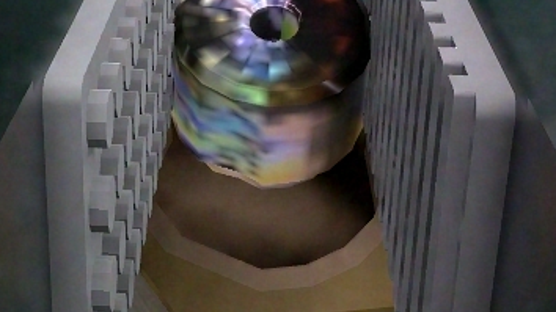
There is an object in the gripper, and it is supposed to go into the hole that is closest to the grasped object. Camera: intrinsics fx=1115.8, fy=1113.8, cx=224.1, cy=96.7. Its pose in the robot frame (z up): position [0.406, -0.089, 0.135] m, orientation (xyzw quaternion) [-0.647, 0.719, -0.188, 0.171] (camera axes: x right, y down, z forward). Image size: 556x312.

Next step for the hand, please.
Swing the object's top 11° toward the camera, pivoting on its lower end. Then push it straight in.
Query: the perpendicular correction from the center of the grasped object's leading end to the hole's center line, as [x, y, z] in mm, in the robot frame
[-0.7, -0.3, 0.0]
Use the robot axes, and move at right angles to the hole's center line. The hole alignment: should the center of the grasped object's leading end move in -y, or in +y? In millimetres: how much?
-y, 0.3 mm
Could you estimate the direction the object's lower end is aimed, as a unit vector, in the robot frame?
[-0.19, 0.05, -0.98]
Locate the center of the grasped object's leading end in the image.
[264, 137]
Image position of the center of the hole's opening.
[268, 155]
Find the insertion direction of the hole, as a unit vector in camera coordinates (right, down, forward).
[0.00, 0.49, 0.87]
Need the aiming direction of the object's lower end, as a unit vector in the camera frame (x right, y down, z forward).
[-0.02, 0.65, 0.76]
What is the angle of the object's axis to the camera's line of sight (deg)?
39°
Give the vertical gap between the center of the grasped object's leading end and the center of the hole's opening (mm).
2.6 mm
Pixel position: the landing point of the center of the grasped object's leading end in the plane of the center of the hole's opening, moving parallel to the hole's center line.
[264, 149]
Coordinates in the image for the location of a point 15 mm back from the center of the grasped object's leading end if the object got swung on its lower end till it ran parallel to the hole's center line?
[269, 61]
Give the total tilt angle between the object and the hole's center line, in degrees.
11°
